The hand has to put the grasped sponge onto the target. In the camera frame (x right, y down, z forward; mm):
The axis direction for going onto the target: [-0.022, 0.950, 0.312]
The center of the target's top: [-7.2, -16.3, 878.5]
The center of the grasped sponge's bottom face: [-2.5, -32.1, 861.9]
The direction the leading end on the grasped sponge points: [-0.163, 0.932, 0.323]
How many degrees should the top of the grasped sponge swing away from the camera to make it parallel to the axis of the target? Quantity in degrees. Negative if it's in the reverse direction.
1
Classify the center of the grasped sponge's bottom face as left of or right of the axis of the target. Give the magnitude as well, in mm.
4 mm right
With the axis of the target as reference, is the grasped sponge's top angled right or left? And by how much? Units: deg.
8° right
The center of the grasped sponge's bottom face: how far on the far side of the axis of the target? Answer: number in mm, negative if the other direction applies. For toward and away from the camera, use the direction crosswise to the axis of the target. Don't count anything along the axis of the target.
-11
